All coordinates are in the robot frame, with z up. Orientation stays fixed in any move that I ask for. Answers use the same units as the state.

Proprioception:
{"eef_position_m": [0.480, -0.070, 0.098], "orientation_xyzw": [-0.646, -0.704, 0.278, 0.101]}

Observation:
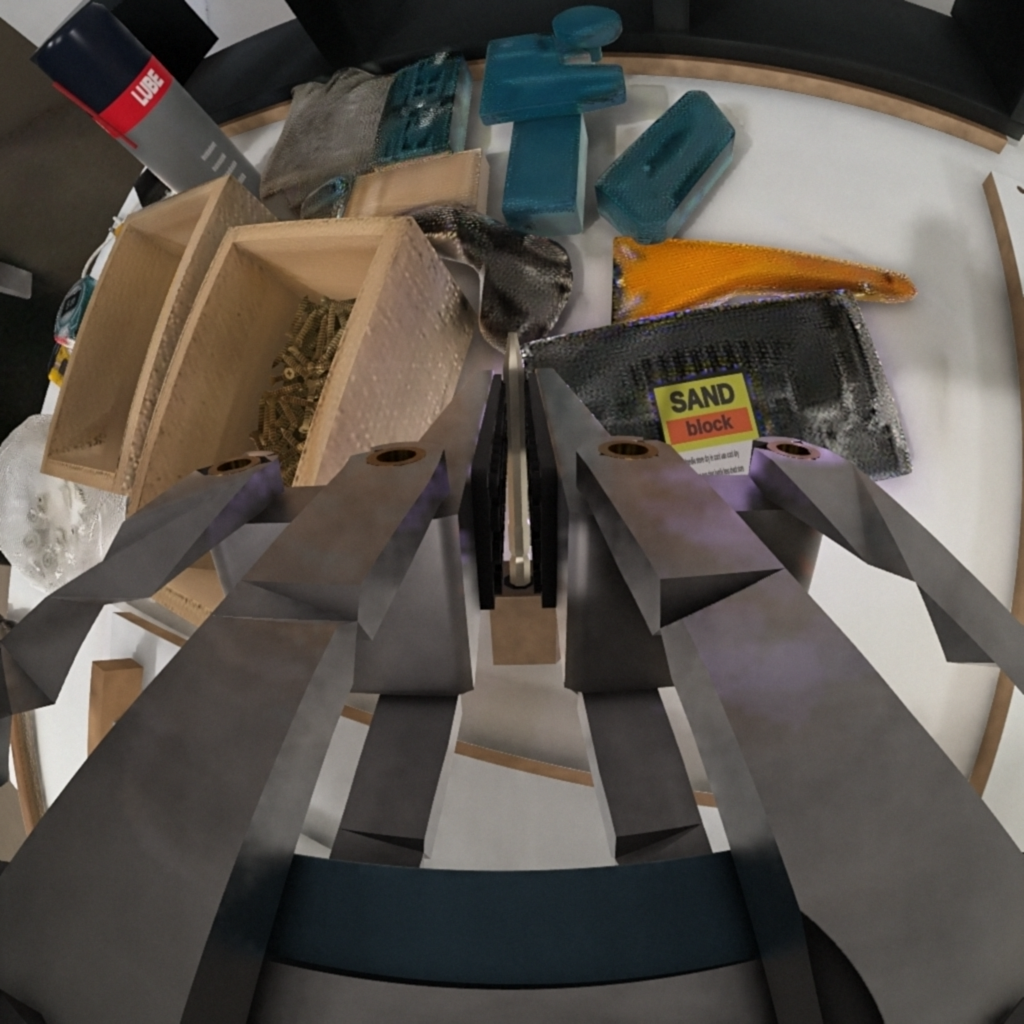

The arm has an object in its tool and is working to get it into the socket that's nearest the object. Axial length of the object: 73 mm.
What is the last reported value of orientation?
[-0.646, -0.704, 0.278, 0.101]
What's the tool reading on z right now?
0.098 m
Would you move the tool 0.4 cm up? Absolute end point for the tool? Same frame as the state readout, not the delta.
[0.480, -0.070, 0.102]
